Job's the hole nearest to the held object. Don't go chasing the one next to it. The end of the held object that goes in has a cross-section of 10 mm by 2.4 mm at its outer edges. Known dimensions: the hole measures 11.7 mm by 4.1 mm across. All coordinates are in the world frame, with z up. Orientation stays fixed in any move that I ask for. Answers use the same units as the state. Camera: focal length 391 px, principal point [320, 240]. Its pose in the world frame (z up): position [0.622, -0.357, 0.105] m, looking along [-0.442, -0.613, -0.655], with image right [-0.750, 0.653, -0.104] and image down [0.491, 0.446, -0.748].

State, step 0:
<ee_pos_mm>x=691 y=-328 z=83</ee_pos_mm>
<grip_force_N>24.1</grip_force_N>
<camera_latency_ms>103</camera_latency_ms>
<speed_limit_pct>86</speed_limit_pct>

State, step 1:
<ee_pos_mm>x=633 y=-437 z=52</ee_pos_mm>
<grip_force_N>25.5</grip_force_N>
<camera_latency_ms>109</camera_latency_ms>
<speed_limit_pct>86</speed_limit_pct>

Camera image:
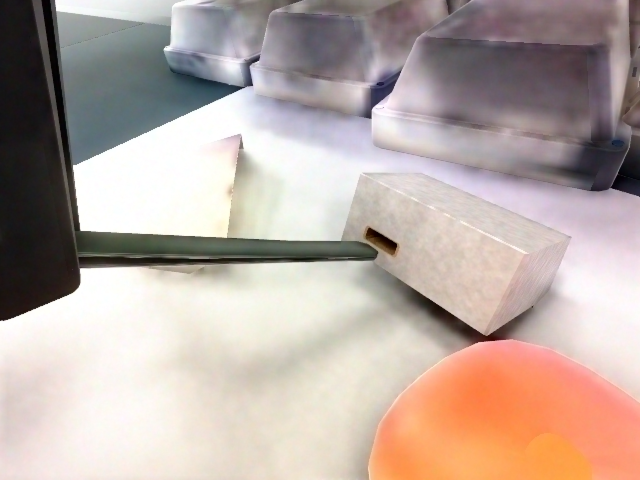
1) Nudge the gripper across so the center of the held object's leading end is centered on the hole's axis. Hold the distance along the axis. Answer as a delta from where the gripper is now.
x=-1 y=0 z=2
